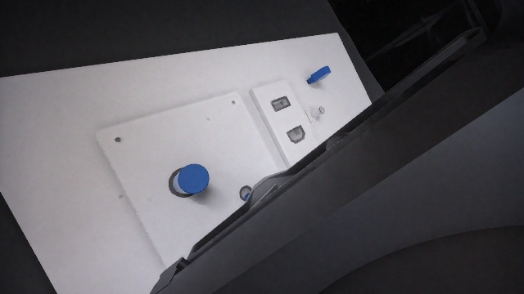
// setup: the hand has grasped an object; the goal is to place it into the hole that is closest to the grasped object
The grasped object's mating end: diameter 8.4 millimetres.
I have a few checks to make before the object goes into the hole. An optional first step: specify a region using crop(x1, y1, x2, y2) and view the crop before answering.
crop(190, 160, 290, 260)
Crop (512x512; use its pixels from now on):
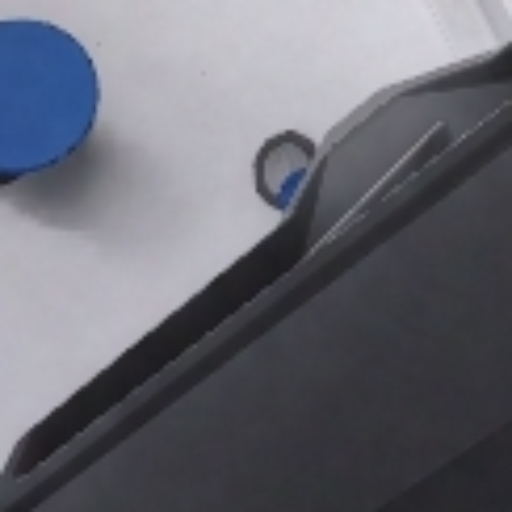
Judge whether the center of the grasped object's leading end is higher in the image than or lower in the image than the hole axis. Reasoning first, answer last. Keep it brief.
Leading end at [300, 198], hole at [289, 171]
Gap along the axis ≈ 5.1 mm
Pushed straight in, it lands at [287, 197]
Its miss has a component of 26.2 px down in the image
Scale that way ≈ 6.35 px/mm
Offset = 26.2 / 6.35 = 4.1 mm
Answer: lower
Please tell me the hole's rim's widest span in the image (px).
55
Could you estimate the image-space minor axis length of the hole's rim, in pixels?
49
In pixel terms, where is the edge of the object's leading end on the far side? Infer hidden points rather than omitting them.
[322, 200]
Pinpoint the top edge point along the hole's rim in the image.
[290, 143]
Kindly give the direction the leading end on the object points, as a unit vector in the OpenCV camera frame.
[-0.60, 0.38, 0.70]
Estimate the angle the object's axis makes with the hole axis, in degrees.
15
